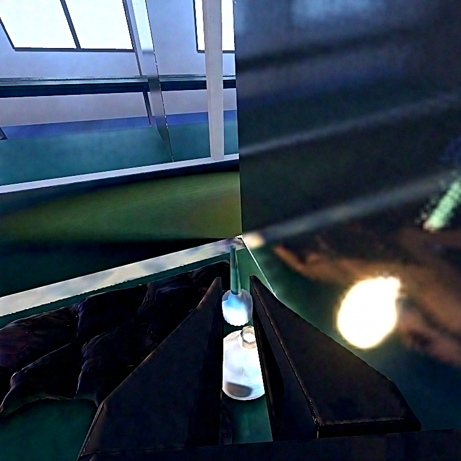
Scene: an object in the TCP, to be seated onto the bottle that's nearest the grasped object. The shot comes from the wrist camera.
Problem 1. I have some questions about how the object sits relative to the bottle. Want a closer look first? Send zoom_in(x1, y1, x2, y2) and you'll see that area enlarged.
zoom_in(170, 250, 300, 380)
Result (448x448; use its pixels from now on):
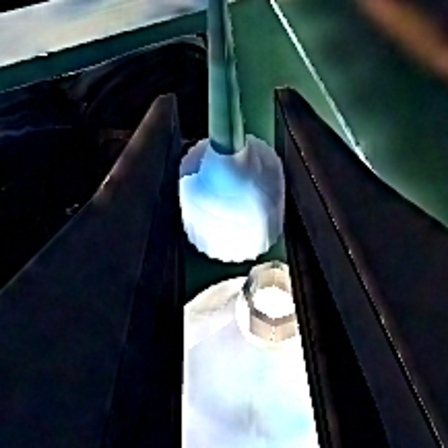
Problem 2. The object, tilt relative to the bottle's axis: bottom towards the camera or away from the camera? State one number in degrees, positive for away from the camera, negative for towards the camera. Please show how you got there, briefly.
If it were straight, the object would be seen about 30° from end-on
It's seen about 31° from end-on
Its tail end leans 31 - 30 = 1° away from the camera, so its bottom points towards the camera
Answer: -1
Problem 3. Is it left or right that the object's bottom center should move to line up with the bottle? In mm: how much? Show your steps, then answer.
Bottom at (233, 212), bottle at (275, 292)
Gap along the axis ≈ 34.4 mm
Pushed straight on, it lands at (228, 311)
Its miss has a component of 44.4 px left
Scale that way ≈ 5.4 px/mm
Offset = 44.4 / 5.4 = 8.2 mm
Answer: Right, 8.2 mm
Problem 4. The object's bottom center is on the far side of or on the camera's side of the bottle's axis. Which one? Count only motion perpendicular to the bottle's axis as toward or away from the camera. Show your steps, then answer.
Bottom at (233, 212), bottle at (275, 292)
Gap along the axis ≈ 34.4 mm
Pushed straight on, it lands at (228, 311)
Its miss has a component of 25.8 px towards the camera
Scale that way ≈ 5.47 px/mm
Offset = 25.8 / 5.47 = 4.7 mm
Answer: Camera's side
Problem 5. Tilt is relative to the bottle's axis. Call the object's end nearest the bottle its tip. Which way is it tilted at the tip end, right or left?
right
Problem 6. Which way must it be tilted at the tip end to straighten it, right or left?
left
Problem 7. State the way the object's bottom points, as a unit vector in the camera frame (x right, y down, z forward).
[0.06, 0.79, 0.61]
